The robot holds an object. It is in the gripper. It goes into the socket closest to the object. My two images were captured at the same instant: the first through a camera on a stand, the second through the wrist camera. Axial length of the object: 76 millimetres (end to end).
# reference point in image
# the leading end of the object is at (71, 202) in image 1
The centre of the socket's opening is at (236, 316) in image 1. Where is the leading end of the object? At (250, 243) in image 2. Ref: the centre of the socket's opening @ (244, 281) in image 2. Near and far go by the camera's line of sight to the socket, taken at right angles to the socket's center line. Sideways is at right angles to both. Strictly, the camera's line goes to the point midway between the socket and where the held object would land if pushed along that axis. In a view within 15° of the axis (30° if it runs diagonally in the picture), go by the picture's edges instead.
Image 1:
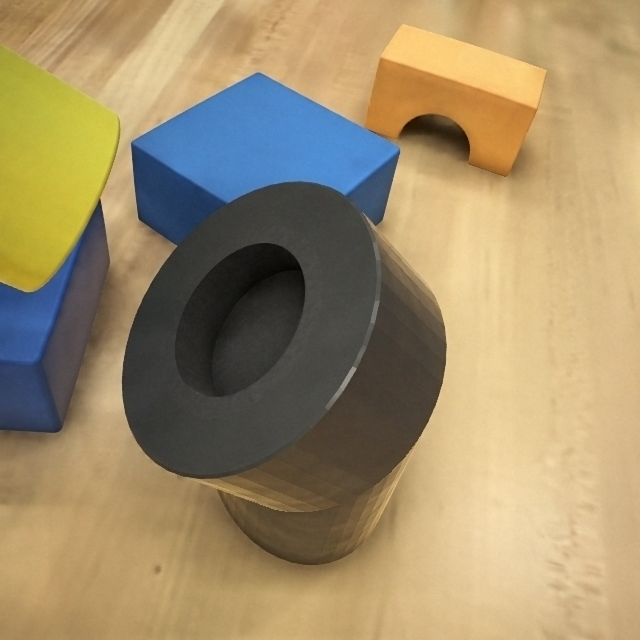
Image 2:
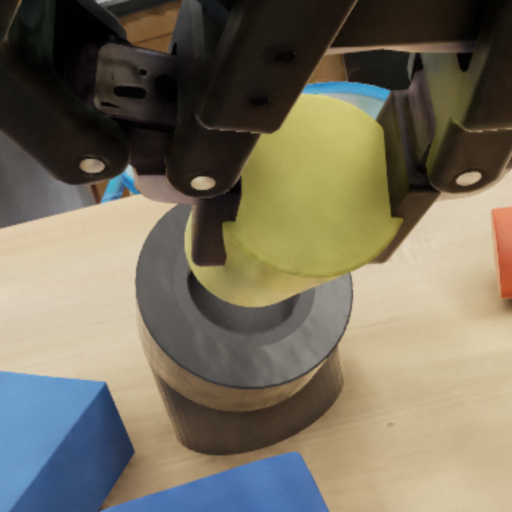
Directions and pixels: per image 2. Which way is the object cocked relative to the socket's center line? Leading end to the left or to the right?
left

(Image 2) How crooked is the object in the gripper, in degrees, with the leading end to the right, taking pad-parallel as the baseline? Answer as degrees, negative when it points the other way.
-1

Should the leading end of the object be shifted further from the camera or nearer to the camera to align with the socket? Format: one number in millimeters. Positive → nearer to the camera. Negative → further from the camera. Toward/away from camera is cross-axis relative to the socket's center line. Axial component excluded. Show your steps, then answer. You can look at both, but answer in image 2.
Image 2: leading end at (250, 243), socket at (244, 281)
Image 1: leading end at (71, 202), socket at (236, 316)
Let g be the gap along the axis, d the offset away from image 2's camera, and s the offset to the right in image 2
s ≈ -1.9 mm
In image 2 it looks 11.0 mm out along the axis: 0.39 g + 0.92 d + 0.01 s = 11.0
In image 1 it looks 39.0 mm out along the axis: 0.75 g - 0.65 d - 0.12 s = 39.0
Solving: g = 45.4 mm, d = -7.3 mm
Final answer: -7.3

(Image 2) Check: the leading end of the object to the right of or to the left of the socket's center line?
left

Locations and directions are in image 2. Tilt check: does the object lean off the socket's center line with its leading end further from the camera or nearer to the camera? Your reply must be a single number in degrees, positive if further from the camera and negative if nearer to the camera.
14

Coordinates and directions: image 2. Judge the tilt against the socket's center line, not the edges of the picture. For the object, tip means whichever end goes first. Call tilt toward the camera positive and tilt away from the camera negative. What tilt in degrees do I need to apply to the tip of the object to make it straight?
+14°
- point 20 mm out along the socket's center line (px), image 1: (178, 277)
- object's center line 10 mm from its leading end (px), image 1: (21, 177)
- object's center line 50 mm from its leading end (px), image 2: (284, 206)
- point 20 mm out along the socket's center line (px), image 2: (251, 258)
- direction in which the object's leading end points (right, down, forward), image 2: [-0.03, 0.18, 0.98]
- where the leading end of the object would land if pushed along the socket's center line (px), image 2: (233, 297)
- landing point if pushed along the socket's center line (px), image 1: (221, 303)
